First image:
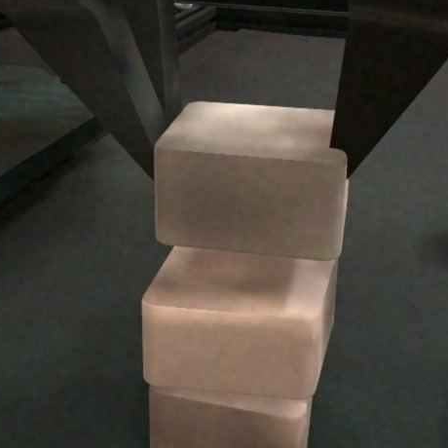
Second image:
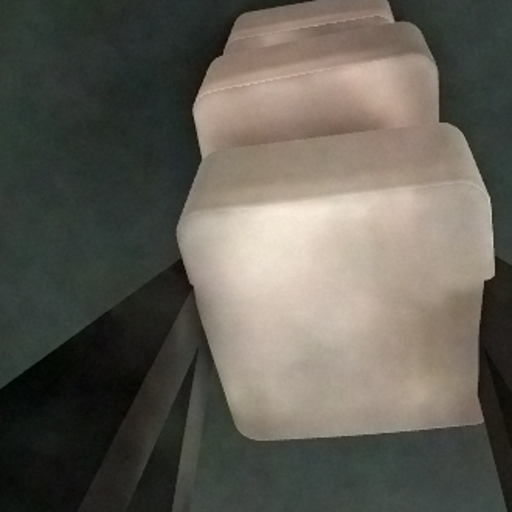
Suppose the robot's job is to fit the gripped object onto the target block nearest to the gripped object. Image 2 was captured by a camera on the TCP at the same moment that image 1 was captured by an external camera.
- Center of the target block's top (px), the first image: (246, 268)
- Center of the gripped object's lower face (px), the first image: (255, 220)
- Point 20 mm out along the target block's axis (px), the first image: (249, 190)
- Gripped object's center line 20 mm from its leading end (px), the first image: (257, 134)
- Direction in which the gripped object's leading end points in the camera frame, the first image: [-0.03, 0.95, 0.31]
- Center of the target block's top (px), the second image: (325, 179)
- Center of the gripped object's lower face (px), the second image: (347, 252)
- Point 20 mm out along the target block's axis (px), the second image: (326, 239)
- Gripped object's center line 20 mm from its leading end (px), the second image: (350, 326)
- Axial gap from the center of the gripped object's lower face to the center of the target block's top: 1.52 cm
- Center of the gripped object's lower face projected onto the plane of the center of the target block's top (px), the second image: (344, 206)
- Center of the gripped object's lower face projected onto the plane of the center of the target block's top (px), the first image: (253, 280)

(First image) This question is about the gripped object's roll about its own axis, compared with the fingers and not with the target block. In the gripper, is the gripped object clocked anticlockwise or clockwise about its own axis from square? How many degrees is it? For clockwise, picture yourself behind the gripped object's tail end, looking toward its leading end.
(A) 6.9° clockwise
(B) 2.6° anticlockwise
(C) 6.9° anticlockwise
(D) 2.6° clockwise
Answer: C

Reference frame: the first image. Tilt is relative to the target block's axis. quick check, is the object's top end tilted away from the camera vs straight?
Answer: yes

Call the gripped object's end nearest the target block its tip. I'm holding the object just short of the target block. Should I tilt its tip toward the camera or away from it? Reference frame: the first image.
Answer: Away from the camera.

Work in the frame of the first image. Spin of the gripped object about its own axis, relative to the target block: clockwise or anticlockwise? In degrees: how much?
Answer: Clockwise, 0.6°

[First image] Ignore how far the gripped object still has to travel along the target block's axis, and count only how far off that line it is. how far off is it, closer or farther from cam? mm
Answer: closer, 6.0 mm

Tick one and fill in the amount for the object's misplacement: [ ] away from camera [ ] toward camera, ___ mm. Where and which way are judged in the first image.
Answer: Toward camera, 6.0 mm

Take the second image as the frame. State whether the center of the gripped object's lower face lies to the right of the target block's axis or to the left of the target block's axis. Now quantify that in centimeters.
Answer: Right, 0.30 cm
